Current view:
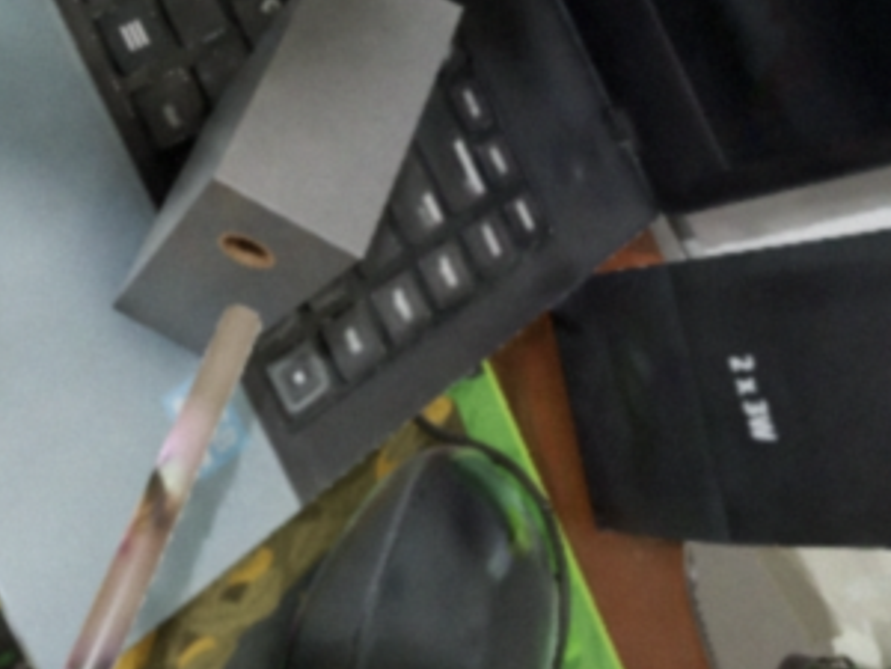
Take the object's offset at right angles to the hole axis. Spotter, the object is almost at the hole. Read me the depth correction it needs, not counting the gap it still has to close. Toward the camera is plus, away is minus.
-2 mm
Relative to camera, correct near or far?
Far
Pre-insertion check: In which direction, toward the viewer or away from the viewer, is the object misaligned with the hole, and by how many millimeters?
Toward the viewer, 2 mm
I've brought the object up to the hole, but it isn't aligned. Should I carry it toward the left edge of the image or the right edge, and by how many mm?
The left edge, 4 mm
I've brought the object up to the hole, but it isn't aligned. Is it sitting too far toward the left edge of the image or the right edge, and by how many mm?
The right edge, 4 mm
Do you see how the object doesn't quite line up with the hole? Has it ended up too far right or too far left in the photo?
It's ended up too far right.
